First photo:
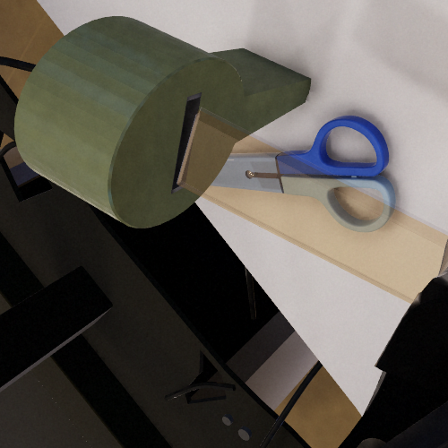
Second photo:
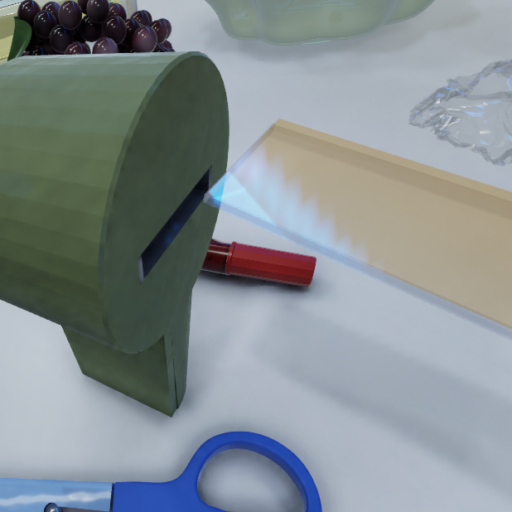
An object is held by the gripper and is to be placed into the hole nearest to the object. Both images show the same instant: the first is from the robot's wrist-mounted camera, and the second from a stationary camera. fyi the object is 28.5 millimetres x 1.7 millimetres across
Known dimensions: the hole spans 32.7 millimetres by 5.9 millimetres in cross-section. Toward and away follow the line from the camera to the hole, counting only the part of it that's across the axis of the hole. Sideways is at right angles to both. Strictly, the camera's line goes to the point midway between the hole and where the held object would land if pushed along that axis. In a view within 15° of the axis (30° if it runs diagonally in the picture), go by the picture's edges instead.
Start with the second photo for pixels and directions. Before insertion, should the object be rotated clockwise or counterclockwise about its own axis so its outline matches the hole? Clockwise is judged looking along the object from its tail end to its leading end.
Clockwise
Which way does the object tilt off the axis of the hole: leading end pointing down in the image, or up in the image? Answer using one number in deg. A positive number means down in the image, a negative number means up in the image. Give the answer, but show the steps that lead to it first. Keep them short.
Leading end at x=242, y=156
30 mm back along its center line: x=426, y=225
If it were straight, that would be at x=452, y=179
The difference has a component of 50.5 px down in the image
At about 7.25 px/mm, that's 50.5 / 7.25 = 7.0 mm
Its tail end leans asin(7.0 / 30) = 13° that way, so its leading end points up in the image
Final answer: -13
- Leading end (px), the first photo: x=187, y=146
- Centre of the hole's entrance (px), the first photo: x=186, y=144
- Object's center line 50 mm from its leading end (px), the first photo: x=338, y=222
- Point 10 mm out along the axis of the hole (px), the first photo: x=210, y=157
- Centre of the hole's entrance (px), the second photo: x=179, y=218
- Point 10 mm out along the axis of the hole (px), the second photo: x=227, y=228
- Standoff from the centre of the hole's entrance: 9.3 mm
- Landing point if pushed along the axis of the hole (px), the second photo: x=194, y=151
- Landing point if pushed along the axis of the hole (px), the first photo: x=163, y=133
